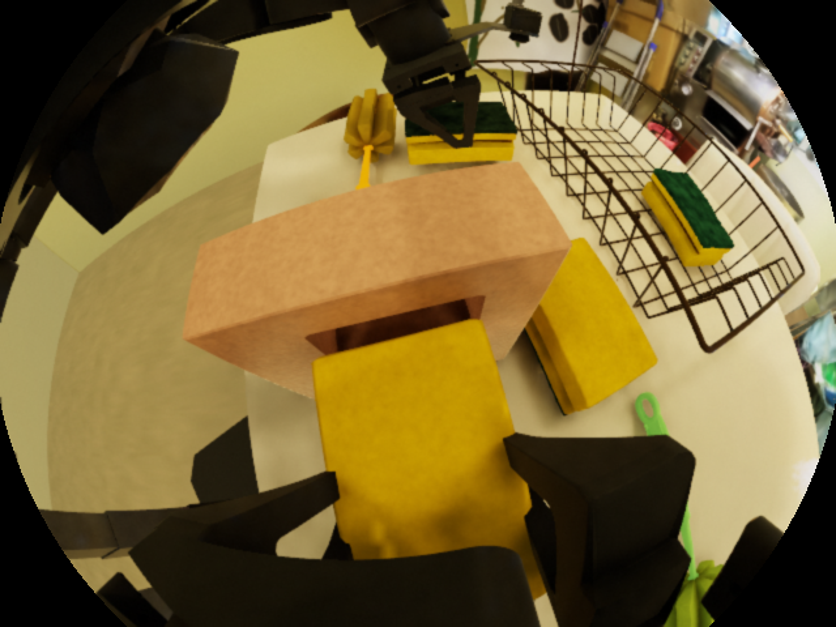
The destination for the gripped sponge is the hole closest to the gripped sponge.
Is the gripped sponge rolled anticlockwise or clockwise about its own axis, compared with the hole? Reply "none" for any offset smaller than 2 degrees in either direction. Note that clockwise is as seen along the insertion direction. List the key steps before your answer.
Across its leading end, its midline runs from (333, 368) to (478, 332)
Matched to the hole, that would run from (330, 367) to (477, 334)
So it's rolled about 5° anticlockwise
Answer: anticlockwise
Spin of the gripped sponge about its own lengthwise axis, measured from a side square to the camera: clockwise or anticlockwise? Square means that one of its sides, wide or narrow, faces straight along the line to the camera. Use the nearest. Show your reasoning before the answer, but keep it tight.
Across its leading end, its midline runs from (333, 368) to (478, 332)
Square to the camera, that would run from (328, 365) to (476, 336)
So it's rolled about 9° anticlockwise
Answer: anticlockwise
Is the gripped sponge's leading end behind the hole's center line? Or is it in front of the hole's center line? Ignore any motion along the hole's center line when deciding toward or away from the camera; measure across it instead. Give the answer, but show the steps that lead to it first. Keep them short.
Leading end at (402, 351), hole at (400, 336)
Gap along the axis ≈ 4.2 mm
Pushed straight in, it lands at (401, 342)
Its miss has a component of 5.3 px away from the viewer
Scale that way ≈ 0.89 px/mm
Offset = 5.3 / 0.89 = 6.0 mm
Answer: behind
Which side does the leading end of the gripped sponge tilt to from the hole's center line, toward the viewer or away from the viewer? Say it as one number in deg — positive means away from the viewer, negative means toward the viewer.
-1
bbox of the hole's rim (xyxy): [302, 293, 486, 366]
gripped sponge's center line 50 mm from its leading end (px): (429, 474)
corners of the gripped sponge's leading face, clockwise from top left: (310, 357), (479, 313), (477, 345), (350, 377)
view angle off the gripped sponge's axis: 73 degrees
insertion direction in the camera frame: [-0.21, -0.88, 0.43]
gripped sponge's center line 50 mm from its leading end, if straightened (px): (429, 474)
